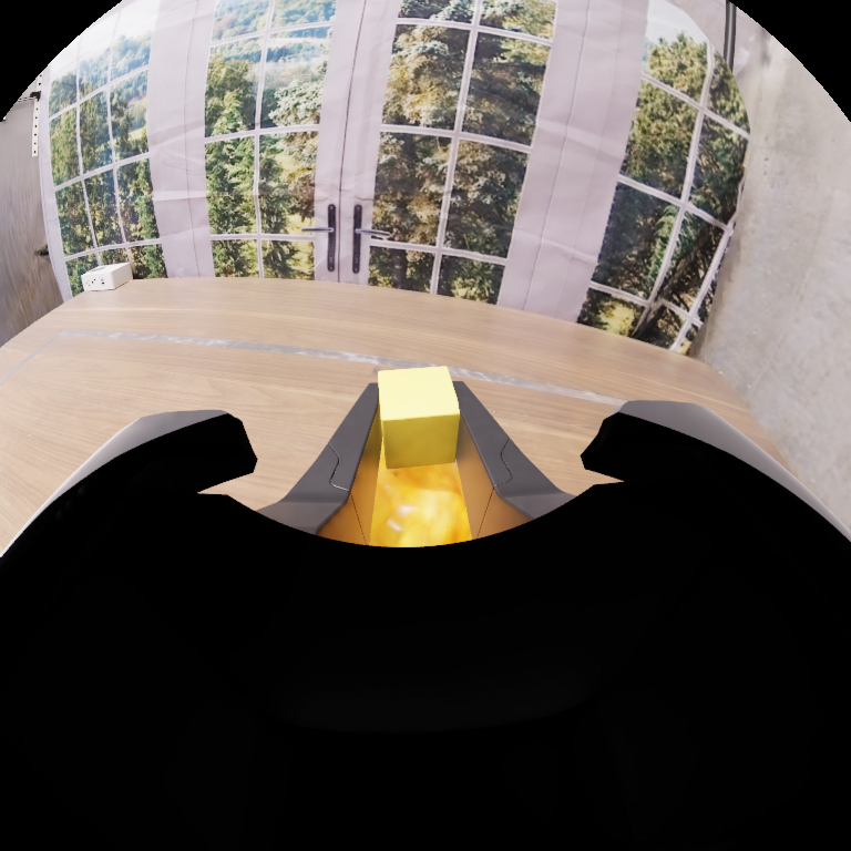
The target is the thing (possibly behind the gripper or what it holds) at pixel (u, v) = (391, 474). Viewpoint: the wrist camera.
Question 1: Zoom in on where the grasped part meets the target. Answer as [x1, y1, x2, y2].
[340, 330, 500, 490]
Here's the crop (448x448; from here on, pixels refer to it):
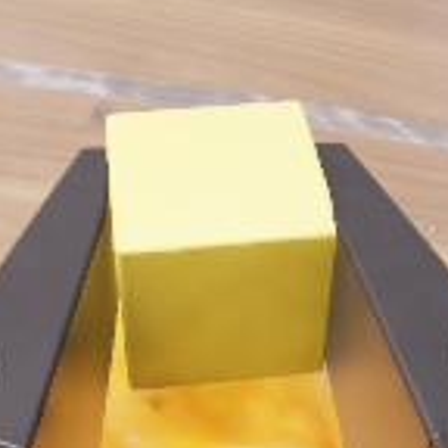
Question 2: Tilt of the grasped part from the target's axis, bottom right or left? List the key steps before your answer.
Bottom at [215, 311]
20 mm back along its center line: [215, 197]
If it were straight, that would be at [233, 188]
The difference has a component of 17.1 px left
At about 8.4 px/mm, that's 17.1 / 8.4 = 2.0 mm
Its rear end leans asin(2.0 / 20) = 6° that way, so its bottom points right
=> Right
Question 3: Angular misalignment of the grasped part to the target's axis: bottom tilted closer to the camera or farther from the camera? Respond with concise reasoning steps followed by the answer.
If it were straight, the grasped part would be seen about 48° from end-on
It's seen about 42° from end-on
Its rear end leans 48 - 42 = 6° closer to the camera, so its bottom points farther from the camera
=> Farther
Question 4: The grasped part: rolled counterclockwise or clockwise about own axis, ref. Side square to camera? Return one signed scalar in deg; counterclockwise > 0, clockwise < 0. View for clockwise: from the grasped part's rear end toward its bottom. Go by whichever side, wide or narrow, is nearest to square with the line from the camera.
7
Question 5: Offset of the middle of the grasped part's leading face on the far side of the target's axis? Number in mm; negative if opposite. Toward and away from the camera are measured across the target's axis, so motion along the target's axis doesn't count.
8.6
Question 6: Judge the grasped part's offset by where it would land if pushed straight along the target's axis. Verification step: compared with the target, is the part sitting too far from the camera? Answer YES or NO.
YES
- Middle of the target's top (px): [143, 405]
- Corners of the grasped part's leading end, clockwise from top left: [118, 254], [291, 239], [325, 374], [129, 393]
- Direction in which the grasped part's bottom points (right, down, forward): [-0.02, 0.70, 0.71]
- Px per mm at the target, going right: 7.5
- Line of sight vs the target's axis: 42 deg
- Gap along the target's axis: 10.6 mm
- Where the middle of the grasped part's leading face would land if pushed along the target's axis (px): [207, 367]
